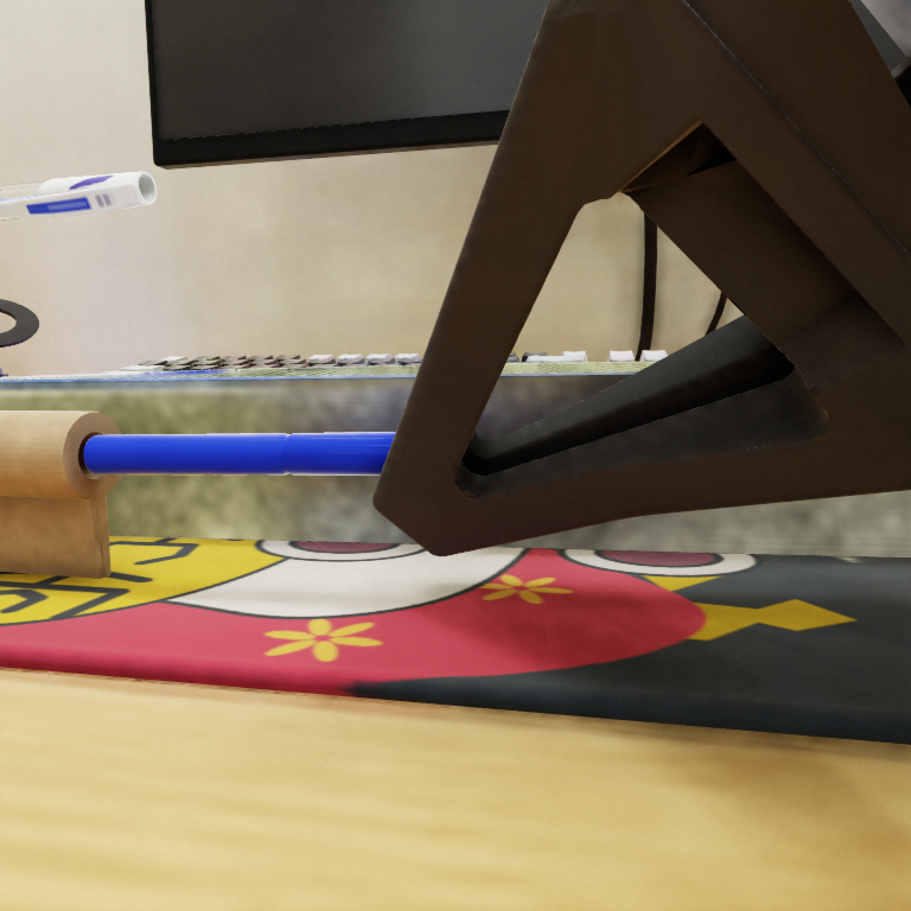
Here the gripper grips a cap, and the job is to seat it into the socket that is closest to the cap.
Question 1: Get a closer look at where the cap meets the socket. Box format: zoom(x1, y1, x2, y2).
zoom(10, 300, 320, 610)
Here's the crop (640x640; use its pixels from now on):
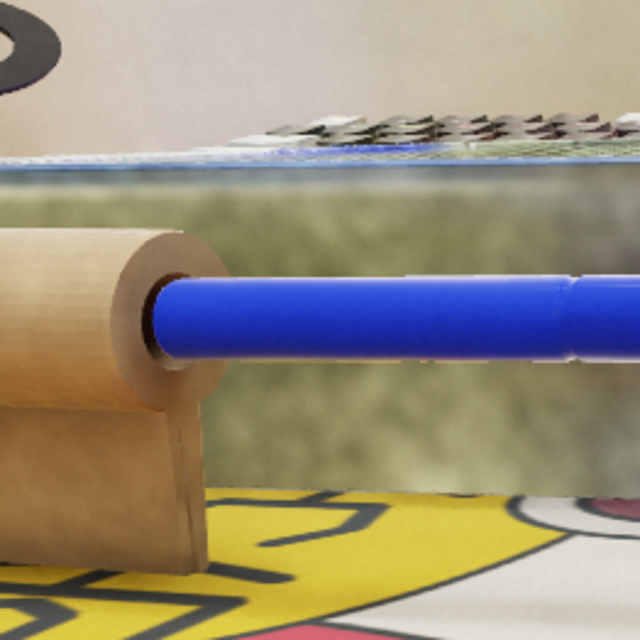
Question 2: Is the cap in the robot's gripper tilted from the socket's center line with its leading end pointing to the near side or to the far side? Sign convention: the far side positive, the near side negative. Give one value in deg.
-6
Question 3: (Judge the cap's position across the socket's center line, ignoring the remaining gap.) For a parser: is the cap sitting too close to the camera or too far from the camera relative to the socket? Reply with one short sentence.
It is too close to the camera.
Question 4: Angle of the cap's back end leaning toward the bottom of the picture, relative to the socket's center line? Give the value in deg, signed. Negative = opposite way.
-2
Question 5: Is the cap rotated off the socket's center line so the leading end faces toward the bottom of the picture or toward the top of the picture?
down
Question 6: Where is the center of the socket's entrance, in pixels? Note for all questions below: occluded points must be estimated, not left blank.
[177, 321]
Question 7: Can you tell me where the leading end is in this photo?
[176, 320]
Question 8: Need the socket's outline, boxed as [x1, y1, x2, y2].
[141, 272, 210, 370]
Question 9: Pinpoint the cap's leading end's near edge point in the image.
[150, 319]
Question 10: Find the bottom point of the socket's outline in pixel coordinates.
[175, 370]
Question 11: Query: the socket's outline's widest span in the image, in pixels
99
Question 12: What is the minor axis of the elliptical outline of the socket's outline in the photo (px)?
69
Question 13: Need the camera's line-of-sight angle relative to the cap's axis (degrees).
56
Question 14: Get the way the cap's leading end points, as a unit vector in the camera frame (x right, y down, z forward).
[-0.98, 0.00, 0.17]
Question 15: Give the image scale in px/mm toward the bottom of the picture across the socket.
12.2
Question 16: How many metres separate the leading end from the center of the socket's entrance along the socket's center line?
0.0023 m
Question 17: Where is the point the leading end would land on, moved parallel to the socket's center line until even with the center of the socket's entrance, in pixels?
[152, 319]
